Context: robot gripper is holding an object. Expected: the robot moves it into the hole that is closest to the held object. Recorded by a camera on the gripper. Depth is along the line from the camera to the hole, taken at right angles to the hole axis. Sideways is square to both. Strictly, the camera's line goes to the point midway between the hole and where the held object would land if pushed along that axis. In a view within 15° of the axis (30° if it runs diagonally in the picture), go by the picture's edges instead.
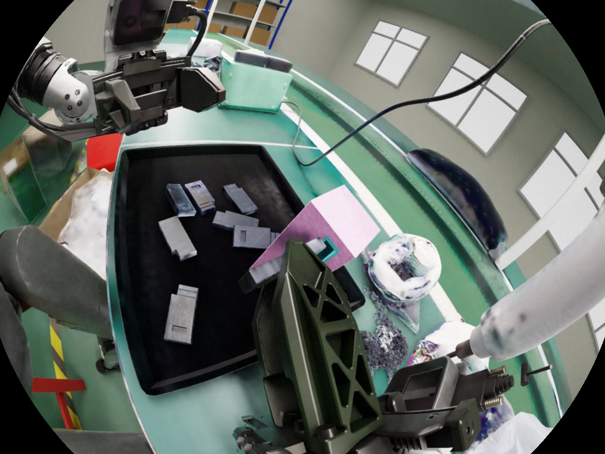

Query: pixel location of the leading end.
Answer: (312, 250)
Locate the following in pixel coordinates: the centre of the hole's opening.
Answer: (319, 254)
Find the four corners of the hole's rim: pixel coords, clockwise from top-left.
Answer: (304, 256), (325, 239), (335, 252), (313, 267)
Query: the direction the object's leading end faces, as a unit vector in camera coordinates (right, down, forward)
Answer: [0.68, -0.27, 0.69]
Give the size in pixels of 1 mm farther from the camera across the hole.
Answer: 1.3
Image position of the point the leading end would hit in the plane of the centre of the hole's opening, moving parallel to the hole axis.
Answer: (316, 247)
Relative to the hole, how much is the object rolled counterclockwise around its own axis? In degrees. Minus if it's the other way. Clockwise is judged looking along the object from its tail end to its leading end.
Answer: 0
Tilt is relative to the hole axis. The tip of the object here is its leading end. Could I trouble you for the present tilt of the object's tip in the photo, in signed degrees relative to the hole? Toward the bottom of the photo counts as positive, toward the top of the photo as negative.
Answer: +7°
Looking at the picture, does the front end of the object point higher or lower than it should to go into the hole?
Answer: lower
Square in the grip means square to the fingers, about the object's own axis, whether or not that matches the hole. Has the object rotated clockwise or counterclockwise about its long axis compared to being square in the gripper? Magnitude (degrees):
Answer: clockwise, 5°
